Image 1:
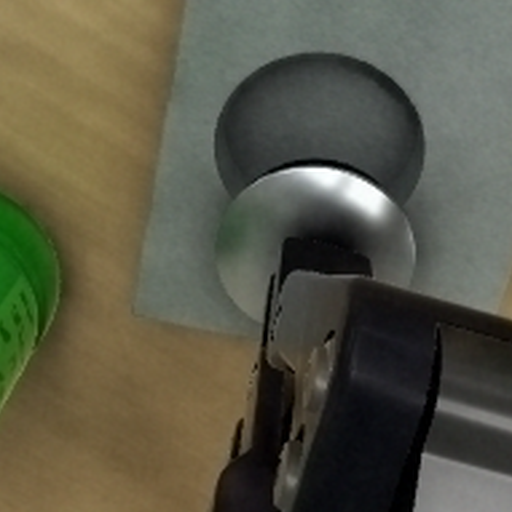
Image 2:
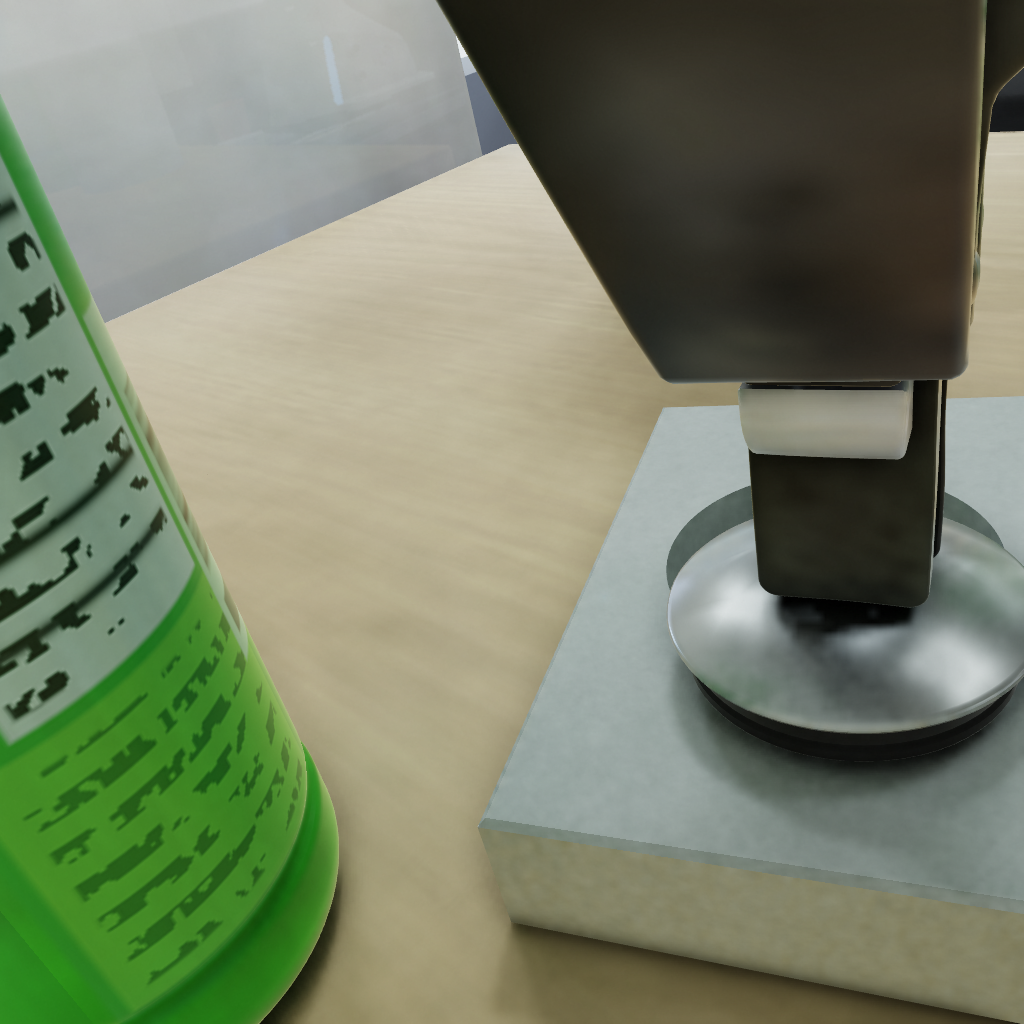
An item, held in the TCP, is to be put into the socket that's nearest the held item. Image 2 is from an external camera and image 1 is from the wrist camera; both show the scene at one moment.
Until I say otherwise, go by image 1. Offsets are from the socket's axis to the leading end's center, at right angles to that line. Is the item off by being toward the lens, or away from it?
Away from the lens, 24.2 mm.

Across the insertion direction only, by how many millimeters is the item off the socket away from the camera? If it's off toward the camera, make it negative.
+24.2 mm
